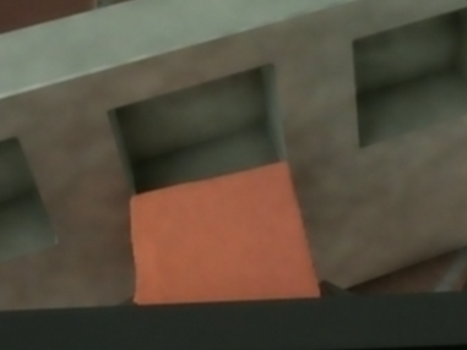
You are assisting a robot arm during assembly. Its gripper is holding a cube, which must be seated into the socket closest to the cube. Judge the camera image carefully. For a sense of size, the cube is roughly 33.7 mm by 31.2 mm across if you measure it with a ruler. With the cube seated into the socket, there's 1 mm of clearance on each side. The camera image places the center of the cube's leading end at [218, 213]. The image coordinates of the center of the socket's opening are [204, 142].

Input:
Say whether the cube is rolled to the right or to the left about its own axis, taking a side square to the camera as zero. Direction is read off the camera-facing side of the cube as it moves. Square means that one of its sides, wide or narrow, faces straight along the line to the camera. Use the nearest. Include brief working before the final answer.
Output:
Across its leading end, its midline runs from [144, 230] to [292, 196]
Square to the camera, that would run from [143, 228] to [292, 198]
So it's rolled about 3° to the left
So: Left
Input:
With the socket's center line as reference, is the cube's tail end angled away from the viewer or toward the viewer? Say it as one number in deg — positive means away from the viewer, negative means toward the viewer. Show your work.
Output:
If it were straight, the cube would be seen about 52° from end-on
It's seen about 62° from end-on
Its tail end leans 62 - 52 = 10° away from the viewer, so its leading end points toward the viewer
So: 10
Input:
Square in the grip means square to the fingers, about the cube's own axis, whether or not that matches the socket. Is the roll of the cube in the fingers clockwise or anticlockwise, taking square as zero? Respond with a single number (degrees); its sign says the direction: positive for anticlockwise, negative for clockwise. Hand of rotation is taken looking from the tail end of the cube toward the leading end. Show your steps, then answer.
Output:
Across its leading end, its midline runs from [144, 230] to [292, 196]
Square in the fingers, that would run from [142, 226] to [292, 199]
So it's rolled about 5° anticlockwise
So: 5
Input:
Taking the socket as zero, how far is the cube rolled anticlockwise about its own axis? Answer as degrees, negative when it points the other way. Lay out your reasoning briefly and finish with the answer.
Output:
Across its leading end, its midline runs from [144, 230] to [292, 196]
Matched to the socket, that would run from [143, 229] to [292, 197]
So it's rolled about 1° anticlockwise
So: 1
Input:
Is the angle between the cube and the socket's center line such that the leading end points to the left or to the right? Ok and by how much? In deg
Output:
Right, 6°
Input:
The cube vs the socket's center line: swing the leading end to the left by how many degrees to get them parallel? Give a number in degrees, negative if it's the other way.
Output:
6
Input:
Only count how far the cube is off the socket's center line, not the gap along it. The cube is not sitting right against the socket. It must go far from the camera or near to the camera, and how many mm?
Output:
Near to the camera, by 17.2 mm.
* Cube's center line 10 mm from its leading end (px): [225, 259]
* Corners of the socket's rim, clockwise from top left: [105, 110], [273, 62], [289, 170], [138, 218]
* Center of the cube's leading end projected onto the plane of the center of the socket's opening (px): [214, 196]
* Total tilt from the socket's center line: 12°
